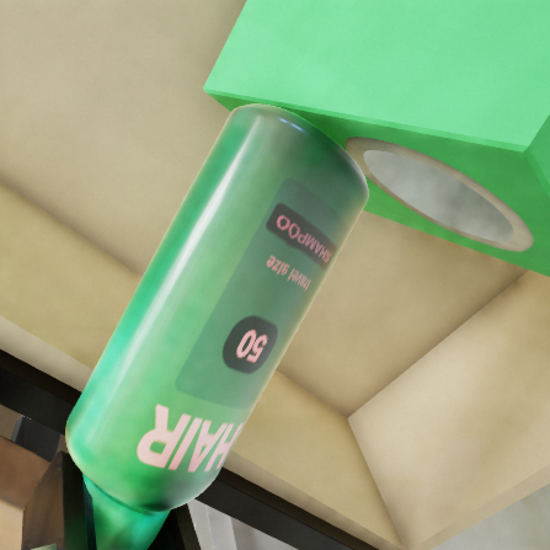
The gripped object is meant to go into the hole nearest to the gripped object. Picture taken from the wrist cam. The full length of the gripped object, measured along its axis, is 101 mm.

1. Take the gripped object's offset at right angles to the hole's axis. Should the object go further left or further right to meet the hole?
right
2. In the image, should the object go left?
No
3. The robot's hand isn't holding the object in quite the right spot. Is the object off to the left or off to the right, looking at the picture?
It's off to the left.
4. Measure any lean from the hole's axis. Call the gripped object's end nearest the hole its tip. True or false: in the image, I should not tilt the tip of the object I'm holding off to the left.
True
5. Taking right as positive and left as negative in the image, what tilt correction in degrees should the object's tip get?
2°
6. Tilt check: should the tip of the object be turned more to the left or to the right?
right
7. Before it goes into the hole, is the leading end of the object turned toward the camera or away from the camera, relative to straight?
away
